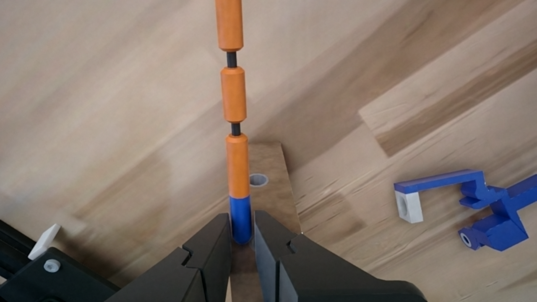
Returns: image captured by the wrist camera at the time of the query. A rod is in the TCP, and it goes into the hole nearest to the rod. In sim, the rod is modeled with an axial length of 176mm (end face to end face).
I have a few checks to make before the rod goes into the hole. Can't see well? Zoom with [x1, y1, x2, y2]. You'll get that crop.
[180, 170, 280, 270]
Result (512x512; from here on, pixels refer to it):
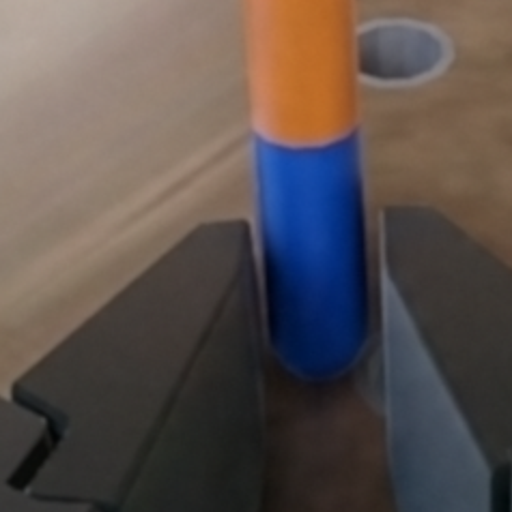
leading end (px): (321, 368)
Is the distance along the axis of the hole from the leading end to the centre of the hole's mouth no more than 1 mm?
yes
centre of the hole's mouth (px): (428, 369)
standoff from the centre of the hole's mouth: 1 mm
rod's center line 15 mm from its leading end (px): (312, 215)
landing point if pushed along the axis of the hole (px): (322, 376)
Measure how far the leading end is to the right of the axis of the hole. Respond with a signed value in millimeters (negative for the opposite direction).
-9
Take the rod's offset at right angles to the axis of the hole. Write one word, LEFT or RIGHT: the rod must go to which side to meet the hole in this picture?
RIGHT
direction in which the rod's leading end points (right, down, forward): [0.02, 0.90, 0.44]
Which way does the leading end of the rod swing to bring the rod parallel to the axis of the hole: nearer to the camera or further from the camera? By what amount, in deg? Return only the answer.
further, 5 degrees
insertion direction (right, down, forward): [0.01, 0.86, 0.50]
